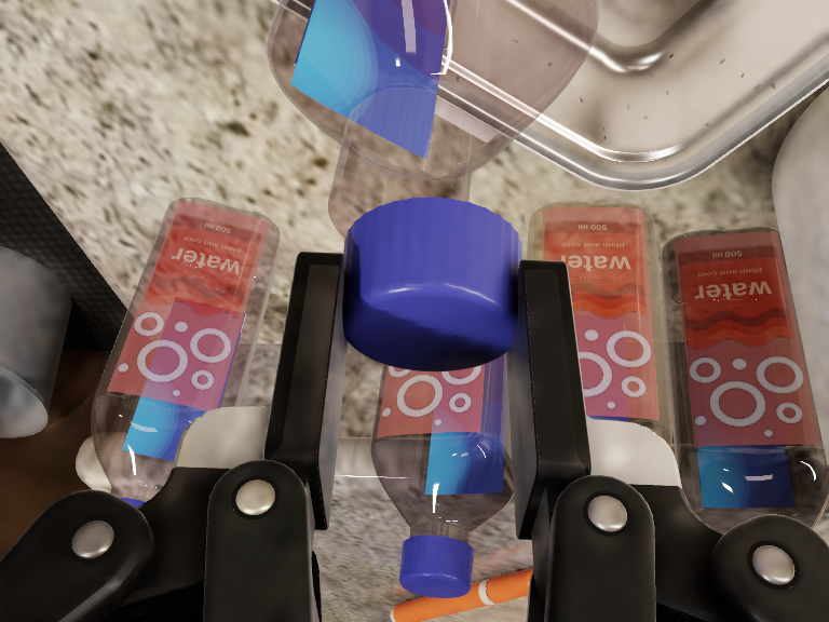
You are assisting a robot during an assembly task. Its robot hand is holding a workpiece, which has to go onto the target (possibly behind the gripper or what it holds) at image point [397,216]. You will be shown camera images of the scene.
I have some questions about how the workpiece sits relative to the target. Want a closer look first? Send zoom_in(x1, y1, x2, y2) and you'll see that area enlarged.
zoom_in(230, 20, 620, 410)
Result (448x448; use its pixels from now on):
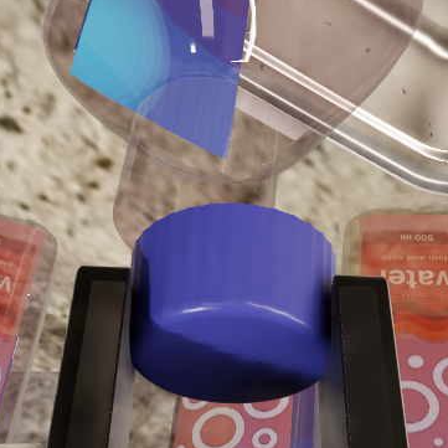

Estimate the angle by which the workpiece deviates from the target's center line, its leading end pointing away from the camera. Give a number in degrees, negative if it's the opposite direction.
-6

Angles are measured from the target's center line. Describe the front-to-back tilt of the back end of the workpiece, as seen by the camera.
Leaning away from the camera

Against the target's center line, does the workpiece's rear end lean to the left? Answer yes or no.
no

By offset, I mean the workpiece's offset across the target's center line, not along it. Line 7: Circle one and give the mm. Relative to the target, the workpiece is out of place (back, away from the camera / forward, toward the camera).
Forward, toward the camera, 2 mm

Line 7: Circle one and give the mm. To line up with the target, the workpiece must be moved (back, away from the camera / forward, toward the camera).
Back, away from the camera, 2 mm

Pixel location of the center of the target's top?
(192, 225)

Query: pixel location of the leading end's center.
(233, 265)

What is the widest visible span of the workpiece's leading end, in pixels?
205 px

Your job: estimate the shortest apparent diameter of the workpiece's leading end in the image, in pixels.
114 px

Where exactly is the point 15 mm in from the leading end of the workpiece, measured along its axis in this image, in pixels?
(230, 352)

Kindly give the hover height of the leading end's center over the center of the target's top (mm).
9 mm

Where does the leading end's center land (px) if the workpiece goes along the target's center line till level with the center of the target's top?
(238, 221)
